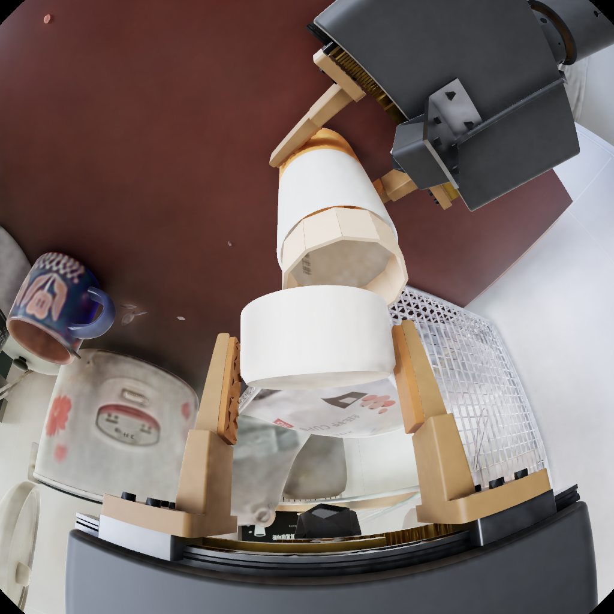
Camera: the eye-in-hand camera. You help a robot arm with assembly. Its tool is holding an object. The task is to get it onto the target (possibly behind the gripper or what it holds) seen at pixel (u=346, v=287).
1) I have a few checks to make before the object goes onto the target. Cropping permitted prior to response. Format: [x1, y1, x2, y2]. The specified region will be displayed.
[190, 140, 490, 440]
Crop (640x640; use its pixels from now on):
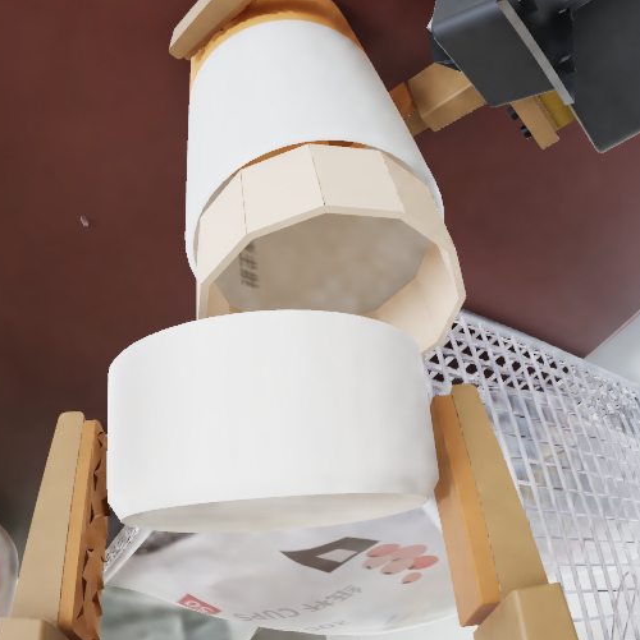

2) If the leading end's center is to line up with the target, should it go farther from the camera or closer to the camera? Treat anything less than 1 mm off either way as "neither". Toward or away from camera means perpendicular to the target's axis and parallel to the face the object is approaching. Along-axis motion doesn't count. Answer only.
Closer

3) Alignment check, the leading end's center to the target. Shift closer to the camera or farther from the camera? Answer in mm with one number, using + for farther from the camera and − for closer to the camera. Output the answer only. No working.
-1.6

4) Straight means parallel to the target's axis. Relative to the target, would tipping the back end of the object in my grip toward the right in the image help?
Yes

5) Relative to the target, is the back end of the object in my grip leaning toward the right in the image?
No

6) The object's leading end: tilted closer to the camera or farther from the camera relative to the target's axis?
Closer

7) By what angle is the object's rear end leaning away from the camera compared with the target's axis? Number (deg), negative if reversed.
18
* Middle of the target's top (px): [333, 315]
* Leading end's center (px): [265, 377]
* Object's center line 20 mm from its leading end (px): [273, 497]
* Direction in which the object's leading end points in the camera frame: [-0.06, -0.93, 0.36]
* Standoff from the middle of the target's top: 9.9 mm
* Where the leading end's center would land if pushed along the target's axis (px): [261, 332]
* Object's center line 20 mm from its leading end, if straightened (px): [276, 484]
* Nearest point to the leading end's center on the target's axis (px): [342, 359]
